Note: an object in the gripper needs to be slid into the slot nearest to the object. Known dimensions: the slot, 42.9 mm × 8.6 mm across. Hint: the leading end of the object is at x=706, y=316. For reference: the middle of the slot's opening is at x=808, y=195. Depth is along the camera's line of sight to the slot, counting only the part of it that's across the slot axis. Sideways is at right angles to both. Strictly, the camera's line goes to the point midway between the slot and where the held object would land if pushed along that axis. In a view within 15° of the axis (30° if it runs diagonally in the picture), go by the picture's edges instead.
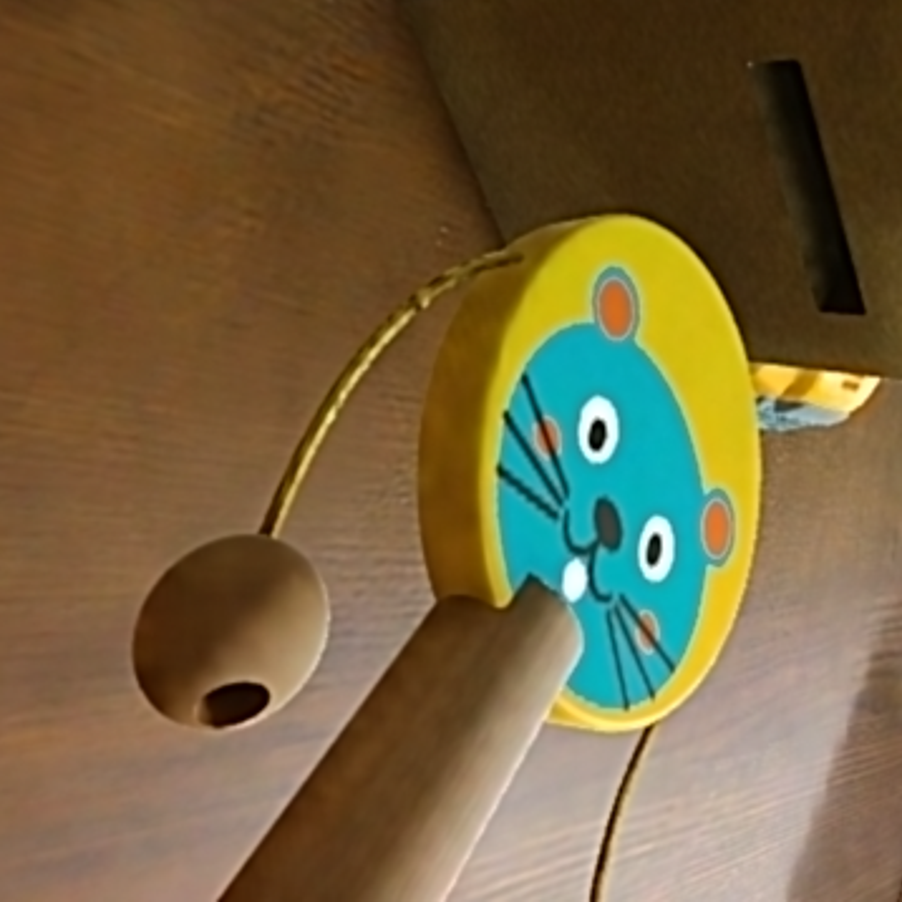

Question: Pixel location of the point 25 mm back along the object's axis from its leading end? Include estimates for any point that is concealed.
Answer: x=622, y=450
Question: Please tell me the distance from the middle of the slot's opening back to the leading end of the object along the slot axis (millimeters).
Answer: 27.9
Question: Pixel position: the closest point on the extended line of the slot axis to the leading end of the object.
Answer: x=717, y=303
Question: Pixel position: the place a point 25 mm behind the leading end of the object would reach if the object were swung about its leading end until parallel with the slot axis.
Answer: x=594, y=449
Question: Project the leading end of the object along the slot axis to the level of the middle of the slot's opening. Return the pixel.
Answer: x=798, y=208
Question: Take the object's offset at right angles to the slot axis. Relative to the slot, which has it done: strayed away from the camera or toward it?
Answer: away
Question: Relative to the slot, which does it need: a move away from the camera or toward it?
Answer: toward
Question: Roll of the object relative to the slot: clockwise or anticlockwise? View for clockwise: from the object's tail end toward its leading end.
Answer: Anticlockwise
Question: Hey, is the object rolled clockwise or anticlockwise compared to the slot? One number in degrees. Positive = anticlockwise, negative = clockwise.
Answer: 5
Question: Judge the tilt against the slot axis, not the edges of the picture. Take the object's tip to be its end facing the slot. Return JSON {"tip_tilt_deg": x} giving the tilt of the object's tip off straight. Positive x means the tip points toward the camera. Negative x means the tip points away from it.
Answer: {"tip_tilt_deg": -7}
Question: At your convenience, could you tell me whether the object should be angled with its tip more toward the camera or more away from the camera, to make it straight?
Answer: Toward
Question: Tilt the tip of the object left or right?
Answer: Right
